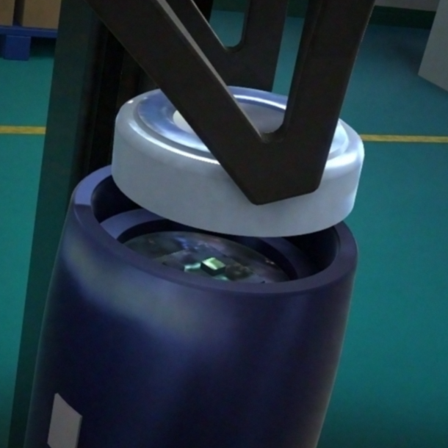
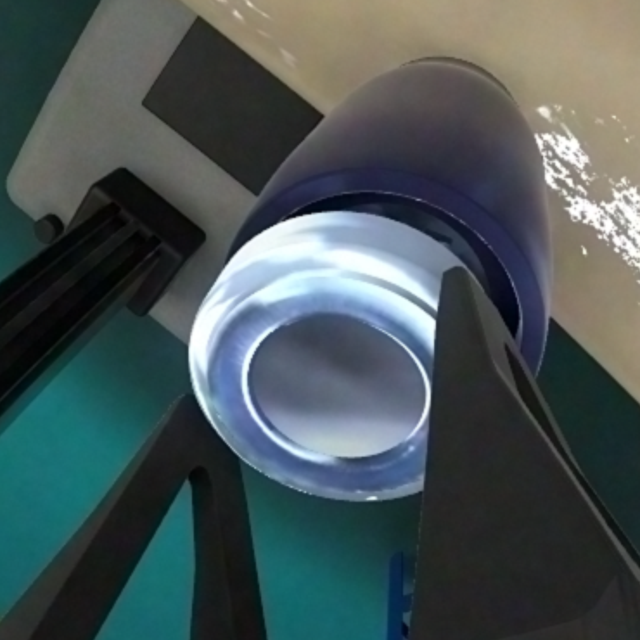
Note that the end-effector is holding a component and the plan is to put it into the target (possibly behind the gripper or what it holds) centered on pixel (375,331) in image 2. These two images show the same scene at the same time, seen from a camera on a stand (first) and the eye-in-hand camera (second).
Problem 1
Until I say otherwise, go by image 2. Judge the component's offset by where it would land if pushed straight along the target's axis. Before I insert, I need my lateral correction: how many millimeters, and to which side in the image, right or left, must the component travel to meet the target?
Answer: 3.7 mm, right
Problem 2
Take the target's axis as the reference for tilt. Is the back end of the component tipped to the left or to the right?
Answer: right
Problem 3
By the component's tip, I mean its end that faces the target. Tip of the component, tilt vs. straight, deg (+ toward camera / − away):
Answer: 2°
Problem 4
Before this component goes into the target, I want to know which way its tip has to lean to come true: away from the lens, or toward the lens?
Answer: Away from the lens
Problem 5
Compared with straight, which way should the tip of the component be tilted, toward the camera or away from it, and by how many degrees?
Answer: Away from the camera, 2°
